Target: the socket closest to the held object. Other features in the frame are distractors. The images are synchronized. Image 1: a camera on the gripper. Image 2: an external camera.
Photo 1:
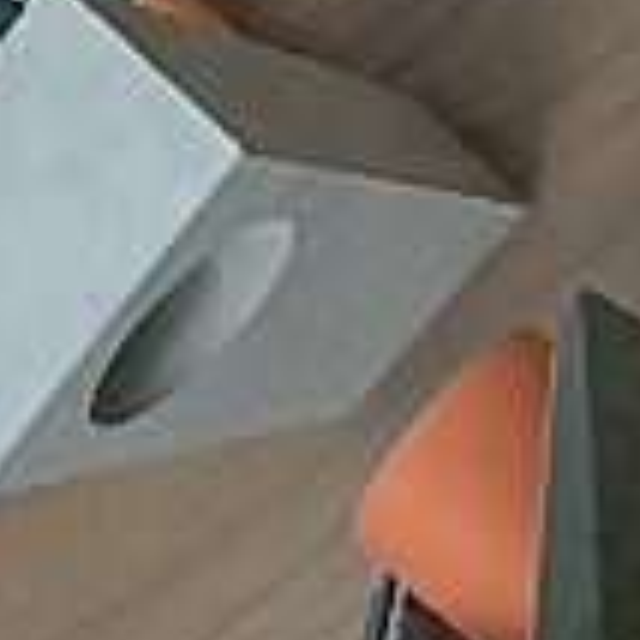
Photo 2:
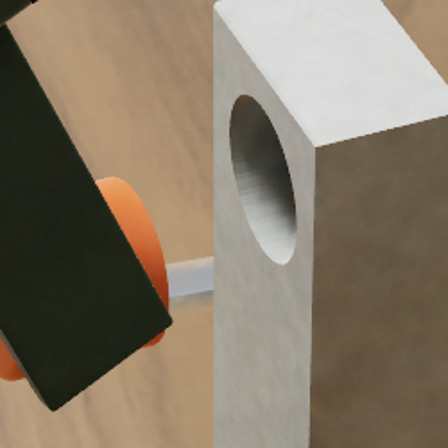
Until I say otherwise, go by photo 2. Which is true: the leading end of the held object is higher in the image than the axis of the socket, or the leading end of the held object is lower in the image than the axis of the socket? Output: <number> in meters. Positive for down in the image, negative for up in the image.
0.0077
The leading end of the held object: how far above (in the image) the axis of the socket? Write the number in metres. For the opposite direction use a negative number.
-0.0077
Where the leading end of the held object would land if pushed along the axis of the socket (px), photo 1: (258, 256)
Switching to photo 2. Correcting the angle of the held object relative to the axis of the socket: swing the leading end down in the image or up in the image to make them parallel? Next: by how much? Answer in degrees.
0°
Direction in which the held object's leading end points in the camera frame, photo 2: [0.90, -0.24, 0.38]
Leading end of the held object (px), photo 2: (132, 261)
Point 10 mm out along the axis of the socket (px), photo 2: (205, 193)
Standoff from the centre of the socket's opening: 0.0261 m
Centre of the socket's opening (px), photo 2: (262, 179)
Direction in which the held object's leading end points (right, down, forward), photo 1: [-0.75, -0.65, 0.16]
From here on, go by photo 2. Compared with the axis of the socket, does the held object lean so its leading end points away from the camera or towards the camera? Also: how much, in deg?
Away, 5°
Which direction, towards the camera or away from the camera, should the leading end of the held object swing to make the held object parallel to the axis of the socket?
Towards
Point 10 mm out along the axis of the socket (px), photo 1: (262, 392)
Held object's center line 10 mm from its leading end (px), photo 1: (522, 499)
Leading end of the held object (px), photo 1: (445, 433)
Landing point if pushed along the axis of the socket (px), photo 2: (284, 223)
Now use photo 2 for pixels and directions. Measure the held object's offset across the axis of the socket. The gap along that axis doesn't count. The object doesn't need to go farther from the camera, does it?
Yes, it does.
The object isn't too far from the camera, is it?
No, it isn't.
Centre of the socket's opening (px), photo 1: (193, 325)
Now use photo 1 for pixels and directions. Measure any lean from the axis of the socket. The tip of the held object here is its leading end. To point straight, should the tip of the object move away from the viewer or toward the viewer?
toward
